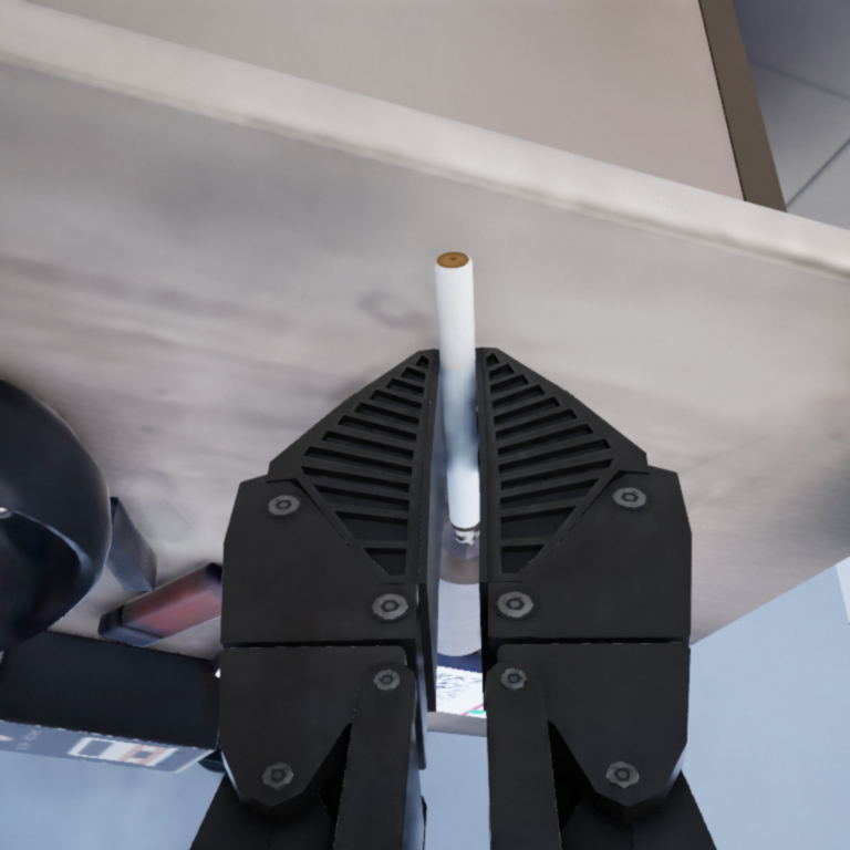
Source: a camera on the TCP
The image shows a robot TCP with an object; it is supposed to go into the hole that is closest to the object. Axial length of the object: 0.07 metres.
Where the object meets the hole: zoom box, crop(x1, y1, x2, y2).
crop(380, 420, 590, 630)
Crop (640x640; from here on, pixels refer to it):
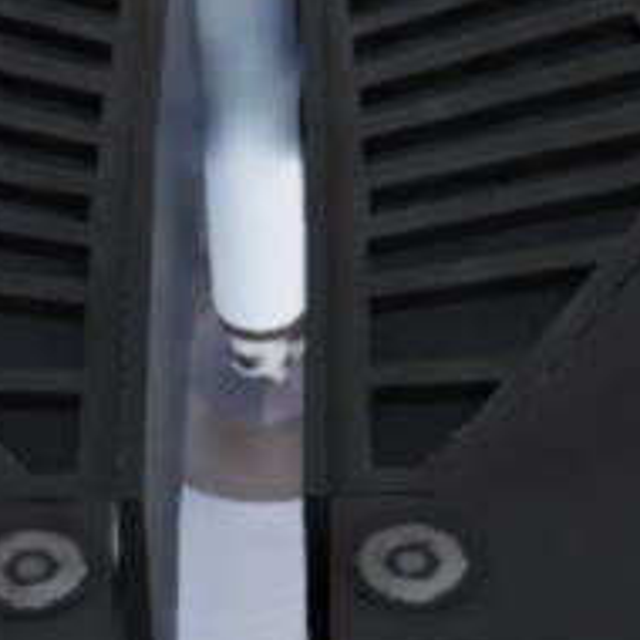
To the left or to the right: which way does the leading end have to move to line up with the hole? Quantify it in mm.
0.6 mm left
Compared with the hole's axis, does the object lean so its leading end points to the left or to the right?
Right
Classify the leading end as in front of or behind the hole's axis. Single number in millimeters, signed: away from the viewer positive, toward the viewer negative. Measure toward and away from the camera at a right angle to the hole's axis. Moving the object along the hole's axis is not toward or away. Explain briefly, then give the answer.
Leading end at x=263, y=367, hole at x=256, y=356
Gap along the axis ≈ 2.5 mm
Pushed straight in, it lands at x=261, y=381
Its miss has a component of 24.6 px toward the viewer
Scale that way ≈ 12.44 px/mm
Offset = 24.6 / 12.44 = 2.0 mm
Answer: -2.0
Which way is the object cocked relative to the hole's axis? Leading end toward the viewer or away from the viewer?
Toward
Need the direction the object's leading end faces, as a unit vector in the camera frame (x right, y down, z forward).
[0.06, 0.77, 0.64]
